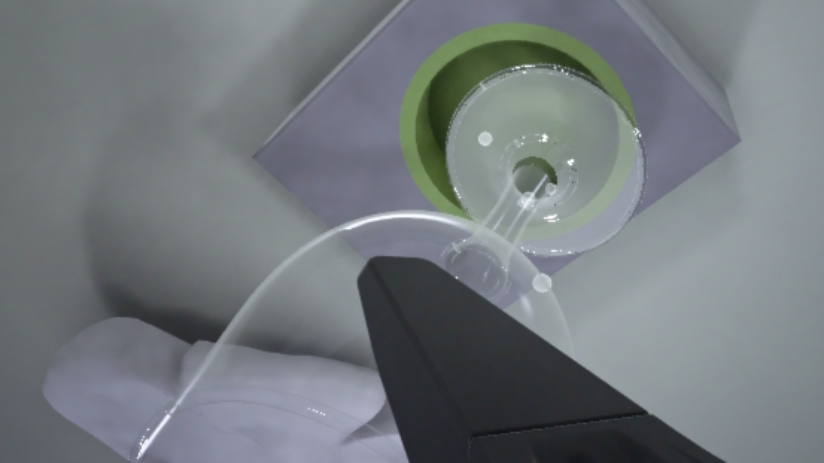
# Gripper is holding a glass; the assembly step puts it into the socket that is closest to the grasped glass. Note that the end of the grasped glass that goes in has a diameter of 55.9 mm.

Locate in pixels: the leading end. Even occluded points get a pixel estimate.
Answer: (543, 163)
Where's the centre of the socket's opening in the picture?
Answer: (515, 139)
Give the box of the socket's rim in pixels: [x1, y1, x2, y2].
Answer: [415, 39, 619, 227]
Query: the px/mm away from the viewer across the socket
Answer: 3.3
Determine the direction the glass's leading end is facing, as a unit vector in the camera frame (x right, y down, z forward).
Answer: [0.31, -0.38, 0.87]
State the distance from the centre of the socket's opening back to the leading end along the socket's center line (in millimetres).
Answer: 5.6 mm
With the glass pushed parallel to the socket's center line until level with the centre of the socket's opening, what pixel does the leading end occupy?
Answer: (545, 154)
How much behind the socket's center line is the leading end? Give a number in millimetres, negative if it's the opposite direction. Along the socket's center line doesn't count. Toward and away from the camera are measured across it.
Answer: +2.8
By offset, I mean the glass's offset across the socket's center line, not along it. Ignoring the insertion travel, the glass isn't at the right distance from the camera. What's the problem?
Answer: It's too far from the camera.
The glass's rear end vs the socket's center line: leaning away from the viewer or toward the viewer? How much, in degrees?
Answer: toward, 3 deg
